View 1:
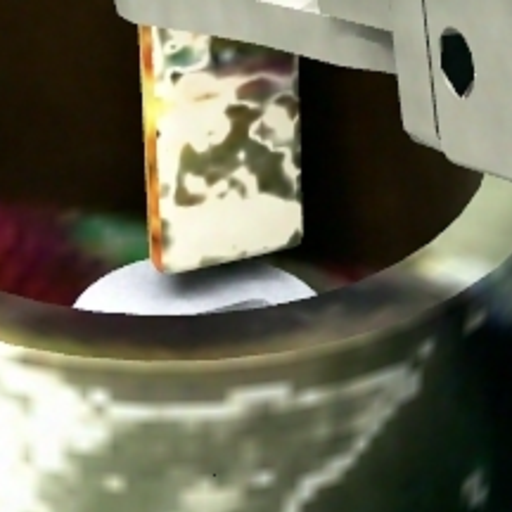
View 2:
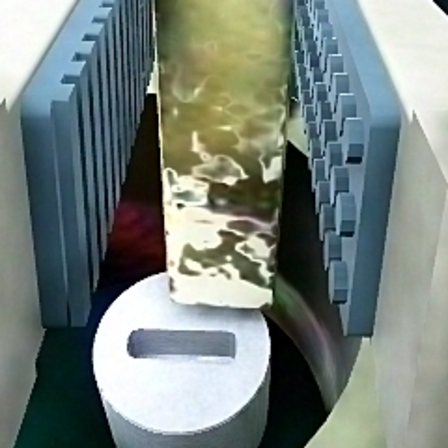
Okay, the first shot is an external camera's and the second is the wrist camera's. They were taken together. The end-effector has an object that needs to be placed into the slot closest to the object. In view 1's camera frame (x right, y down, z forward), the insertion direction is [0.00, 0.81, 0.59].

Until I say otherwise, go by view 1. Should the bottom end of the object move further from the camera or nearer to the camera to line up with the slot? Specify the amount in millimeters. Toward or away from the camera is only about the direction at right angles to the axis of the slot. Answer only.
Nearer, 9.6 mm
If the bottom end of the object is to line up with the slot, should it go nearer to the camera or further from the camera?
Nearer
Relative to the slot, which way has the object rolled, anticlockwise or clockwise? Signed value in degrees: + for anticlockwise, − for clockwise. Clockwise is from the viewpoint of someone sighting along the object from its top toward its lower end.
-2
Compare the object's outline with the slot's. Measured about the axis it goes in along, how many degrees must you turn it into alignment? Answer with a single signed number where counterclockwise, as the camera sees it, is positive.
+2 degrees
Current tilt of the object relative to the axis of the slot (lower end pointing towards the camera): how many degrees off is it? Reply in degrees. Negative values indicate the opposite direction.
8
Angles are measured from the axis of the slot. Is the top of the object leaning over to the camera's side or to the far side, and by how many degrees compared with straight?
To the far side, 8 degrees.
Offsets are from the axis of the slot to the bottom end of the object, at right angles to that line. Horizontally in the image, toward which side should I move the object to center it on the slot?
The left.
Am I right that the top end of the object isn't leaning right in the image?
Yes
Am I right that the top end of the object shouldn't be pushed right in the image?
No
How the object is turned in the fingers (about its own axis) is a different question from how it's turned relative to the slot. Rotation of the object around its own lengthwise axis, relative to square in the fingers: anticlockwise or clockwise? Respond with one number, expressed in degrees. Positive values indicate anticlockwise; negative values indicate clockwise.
-3
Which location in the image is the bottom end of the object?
(226, 257)
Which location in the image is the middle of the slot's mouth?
(200, 328)
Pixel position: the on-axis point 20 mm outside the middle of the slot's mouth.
(202, 189)
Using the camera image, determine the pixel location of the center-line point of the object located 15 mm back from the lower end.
(222, 146)
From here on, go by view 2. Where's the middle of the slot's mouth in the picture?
(182, 344)
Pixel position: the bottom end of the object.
(221, 299)
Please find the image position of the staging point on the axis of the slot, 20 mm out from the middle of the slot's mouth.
(176, 286)
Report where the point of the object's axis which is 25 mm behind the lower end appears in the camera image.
(222, 203)
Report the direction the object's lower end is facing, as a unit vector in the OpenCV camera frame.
[-0.02, 0.77, 0.64]
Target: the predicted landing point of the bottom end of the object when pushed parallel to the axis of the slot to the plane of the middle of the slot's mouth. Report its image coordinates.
(221, 309)
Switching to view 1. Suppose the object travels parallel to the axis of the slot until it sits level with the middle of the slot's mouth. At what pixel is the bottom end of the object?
(226, 283)
